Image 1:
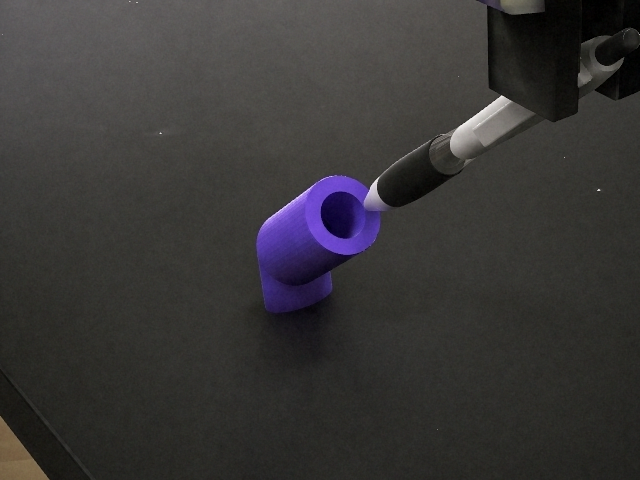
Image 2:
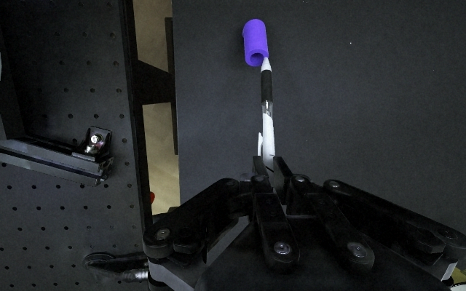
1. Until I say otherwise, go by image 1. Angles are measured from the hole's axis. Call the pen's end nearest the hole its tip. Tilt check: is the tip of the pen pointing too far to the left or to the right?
right
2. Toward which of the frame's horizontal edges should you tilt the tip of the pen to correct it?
Toward the bottom edge
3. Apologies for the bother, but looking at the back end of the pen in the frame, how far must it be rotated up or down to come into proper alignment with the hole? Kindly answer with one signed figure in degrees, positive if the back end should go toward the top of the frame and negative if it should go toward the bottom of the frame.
+2°
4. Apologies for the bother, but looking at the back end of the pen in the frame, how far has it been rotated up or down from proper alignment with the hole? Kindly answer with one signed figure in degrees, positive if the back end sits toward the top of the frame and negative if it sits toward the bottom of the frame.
-2°
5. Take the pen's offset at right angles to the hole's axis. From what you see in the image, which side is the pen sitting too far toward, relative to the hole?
The right
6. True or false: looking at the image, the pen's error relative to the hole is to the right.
True
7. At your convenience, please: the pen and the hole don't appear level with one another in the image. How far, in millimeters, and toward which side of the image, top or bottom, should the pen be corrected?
Toward the bottom, 4 mm
